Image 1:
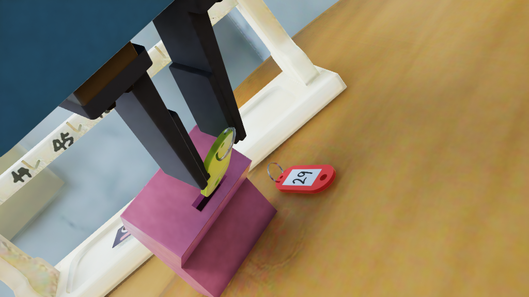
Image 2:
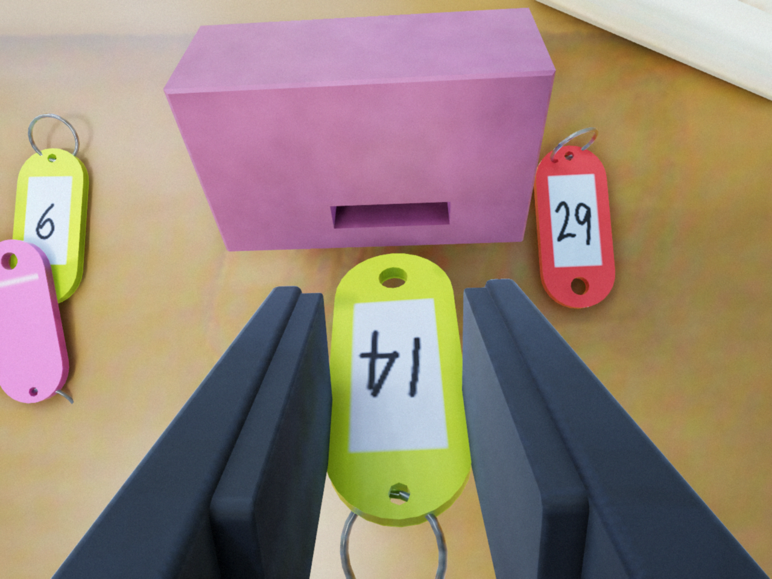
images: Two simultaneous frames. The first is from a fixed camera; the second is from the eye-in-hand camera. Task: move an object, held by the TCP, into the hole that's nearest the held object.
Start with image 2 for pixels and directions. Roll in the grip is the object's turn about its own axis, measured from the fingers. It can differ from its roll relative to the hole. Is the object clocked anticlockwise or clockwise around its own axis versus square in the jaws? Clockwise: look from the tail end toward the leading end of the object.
Anticlockwise
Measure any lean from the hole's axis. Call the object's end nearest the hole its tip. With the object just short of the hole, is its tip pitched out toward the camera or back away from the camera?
Back away from the camera
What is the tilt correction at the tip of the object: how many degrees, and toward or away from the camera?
2° toward the camera
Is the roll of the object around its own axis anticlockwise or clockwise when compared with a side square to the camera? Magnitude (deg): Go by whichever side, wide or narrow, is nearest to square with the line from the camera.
3° anticlockwise
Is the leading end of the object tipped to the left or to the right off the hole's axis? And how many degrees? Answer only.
1° left
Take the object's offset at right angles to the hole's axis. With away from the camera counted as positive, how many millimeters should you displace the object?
-2 mm
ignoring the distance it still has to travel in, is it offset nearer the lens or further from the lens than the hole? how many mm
further from the lens, 2 mm
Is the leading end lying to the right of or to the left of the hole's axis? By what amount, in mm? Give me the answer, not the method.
0 mm
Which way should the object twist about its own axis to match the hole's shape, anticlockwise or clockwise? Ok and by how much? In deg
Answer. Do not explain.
2° clockwise
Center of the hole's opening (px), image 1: [209, 190]
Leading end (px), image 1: [214, 185]
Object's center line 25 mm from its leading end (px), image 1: [217, 164]
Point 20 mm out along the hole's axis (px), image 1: [211, 176]
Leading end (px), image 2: [392, 259]
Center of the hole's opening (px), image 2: [390, 215]
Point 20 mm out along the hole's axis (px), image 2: [390, 288]
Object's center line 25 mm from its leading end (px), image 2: [396, 365]
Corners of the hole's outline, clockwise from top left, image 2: [330, 206], [450, 201], [449, 224], [333, 228]
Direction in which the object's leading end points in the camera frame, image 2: [-0.01, -0.73, 0.69]
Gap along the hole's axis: 11 mm
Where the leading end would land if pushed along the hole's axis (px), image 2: [393, 222]
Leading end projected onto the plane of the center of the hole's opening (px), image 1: [213, 192]
